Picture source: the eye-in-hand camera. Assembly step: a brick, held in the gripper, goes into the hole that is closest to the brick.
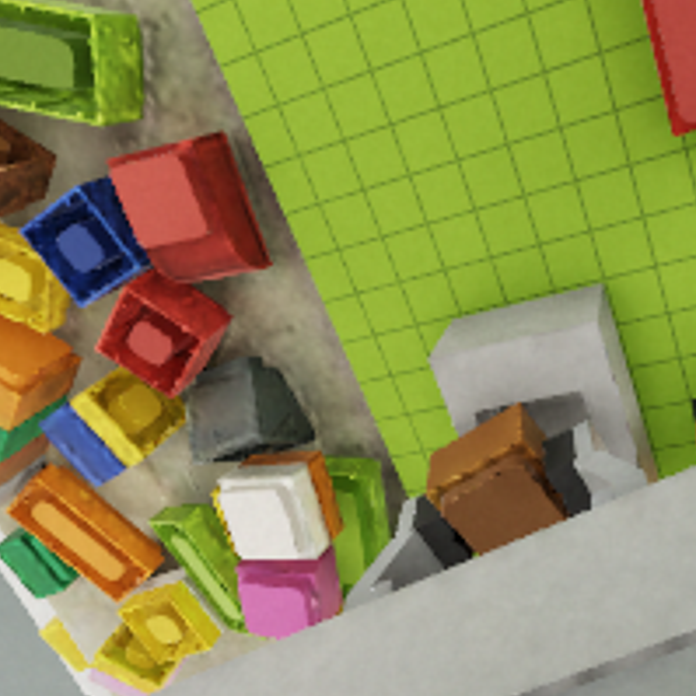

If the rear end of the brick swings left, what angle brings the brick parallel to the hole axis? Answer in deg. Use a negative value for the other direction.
11
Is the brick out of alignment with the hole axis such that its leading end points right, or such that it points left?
left
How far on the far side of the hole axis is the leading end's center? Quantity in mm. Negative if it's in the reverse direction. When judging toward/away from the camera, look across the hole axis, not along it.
4
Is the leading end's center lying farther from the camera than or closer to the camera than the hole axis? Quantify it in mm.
4 mm farther
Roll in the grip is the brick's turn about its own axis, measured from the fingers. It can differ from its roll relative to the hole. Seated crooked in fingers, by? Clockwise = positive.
-6°
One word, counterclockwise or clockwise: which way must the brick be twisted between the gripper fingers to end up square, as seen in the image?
clockwise
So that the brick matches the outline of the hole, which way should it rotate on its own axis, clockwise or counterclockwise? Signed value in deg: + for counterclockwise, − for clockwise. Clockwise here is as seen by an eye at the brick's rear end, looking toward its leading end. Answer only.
-16
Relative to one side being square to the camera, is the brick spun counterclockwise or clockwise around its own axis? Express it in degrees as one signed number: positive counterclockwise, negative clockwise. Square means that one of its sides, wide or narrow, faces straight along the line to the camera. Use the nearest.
33
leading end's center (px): [504, 465]
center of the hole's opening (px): [542, 448]
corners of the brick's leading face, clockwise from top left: [429, 454], [519, 401], [578, 476], [490, 524]
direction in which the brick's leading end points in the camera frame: [-0.01, -0.41, 0.91]
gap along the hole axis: 7 mm
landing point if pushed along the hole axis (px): [508, 452]
